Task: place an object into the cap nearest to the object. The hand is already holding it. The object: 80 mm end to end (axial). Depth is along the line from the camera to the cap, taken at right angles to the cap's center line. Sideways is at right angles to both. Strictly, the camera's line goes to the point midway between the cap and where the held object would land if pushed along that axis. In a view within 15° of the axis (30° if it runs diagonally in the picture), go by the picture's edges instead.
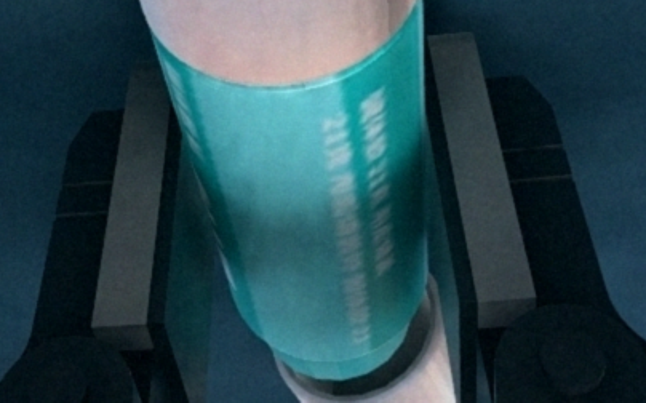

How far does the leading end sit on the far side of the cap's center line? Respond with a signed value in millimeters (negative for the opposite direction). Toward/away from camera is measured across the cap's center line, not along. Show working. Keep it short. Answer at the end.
Leading end at [334, 305], cap at [354, 321]
Gap along the axis ≈ 8.6 mm
Pushed straight in, it lands at [354, 336]
Its miss has a component of 11.8 px nearer to the camera
Scale that way ≈ 6.11 px/mm
Offset = 11.8 / 6.11 = 1.9 mm
Answer: -1.9
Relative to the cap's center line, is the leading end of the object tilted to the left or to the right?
Left
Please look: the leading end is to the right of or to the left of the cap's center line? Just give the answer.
Left
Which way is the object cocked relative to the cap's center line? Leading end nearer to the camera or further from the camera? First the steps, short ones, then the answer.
Leading end at [334, 305]
50 mm back along its center line: [298, 82]
If it were straight, that would be at [180, 72]
The difference has a component of 59.7 px nearer to the camera
At about 6.51 px/mm, that's 59.7 / 6.51 = 9.2 mm
Its back end leans asin(9.2 / 50) = 11° that way, so its leading end points further from the camera
Answer: Further
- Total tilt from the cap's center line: 15°
